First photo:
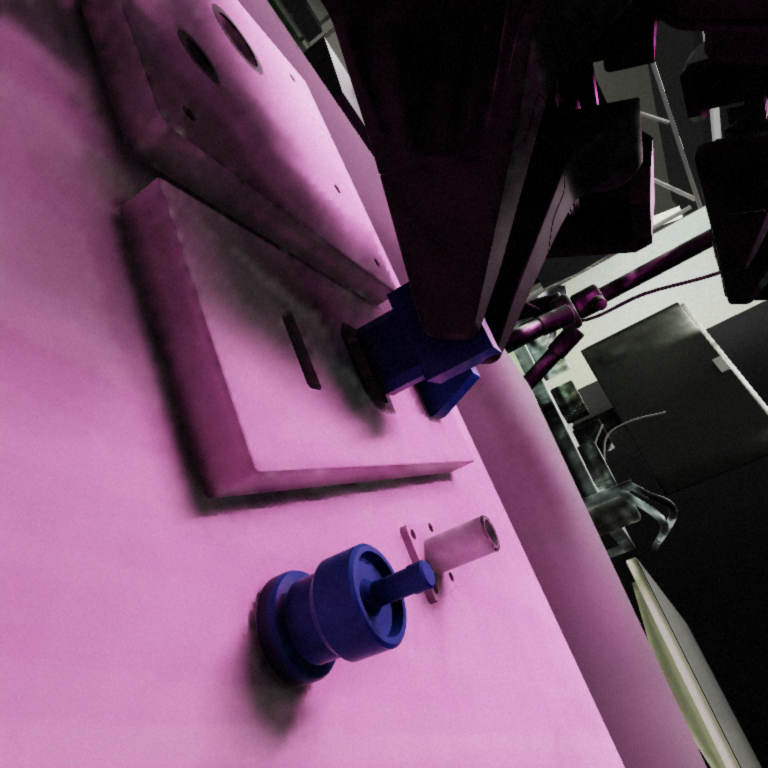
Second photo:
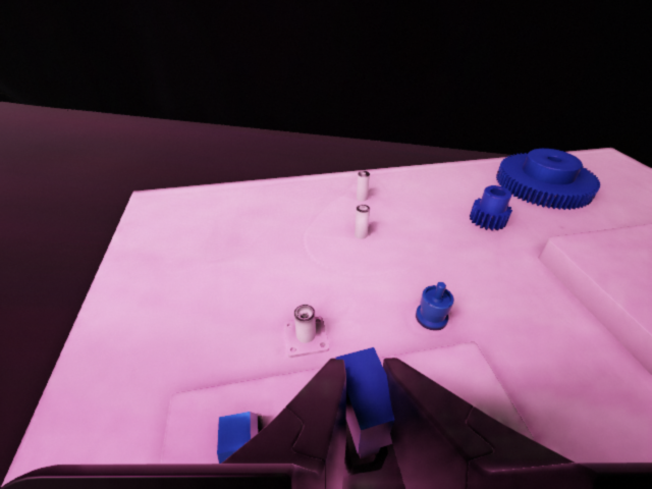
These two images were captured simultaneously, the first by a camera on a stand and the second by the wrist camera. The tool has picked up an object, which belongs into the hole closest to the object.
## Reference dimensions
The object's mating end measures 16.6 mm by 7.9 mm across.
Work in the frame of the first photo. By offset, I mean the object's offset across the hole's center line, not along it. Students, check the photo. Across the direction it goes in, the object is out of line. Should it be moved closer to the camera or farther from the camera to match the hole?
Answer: Farther
